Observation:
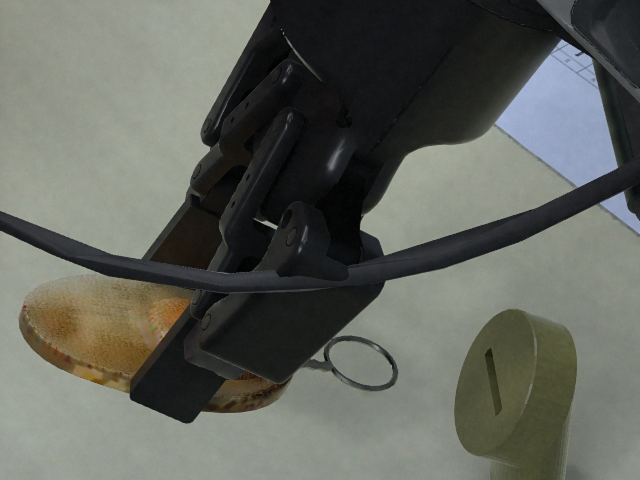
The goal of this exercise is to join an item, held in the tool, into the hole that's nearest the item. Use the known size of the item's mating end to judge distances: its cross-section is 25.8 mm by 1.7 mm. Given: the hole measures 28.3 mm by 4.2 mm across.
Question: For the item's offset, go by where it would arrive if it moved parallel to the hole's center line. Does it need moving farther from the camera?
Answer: No.
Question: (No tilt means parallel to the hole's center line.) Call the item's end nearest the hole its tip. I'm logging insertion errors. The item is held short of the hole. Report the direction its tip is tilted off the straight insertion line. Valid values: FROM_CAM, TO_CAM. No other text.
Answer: TO_CAM
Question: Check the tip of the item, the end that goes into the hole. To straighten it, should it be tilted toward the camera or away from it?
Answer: Away from it
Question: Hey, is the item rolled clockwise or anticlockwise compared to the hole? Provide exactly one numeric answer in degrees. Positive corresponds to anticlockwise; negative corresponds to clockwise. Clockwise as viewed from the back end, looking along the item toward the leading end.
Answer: 6
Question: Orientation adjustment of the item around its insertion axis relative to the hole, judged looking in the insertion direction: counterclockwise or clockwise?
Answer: clockwise
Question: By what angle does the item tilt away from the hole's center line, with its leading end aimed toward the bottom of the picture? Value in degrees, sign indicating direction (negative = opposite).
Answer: -7
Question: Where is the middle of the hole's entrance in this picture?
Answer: x=493, y=381
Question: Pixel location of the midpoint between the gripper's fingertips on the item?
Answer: x=157, y=353
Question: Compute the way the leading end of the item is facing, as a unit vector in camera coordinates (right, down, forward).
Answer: [0.94, 0.18, 0.30]
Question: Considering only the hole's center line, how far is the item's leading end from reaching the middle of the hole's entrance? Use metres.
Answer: 0.033 m
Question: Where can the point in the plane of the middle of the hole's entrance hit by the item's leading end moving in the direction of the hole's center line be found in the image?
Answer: x=483, y=395
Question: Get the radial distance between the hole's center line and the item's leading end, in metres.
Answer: 0.007 m
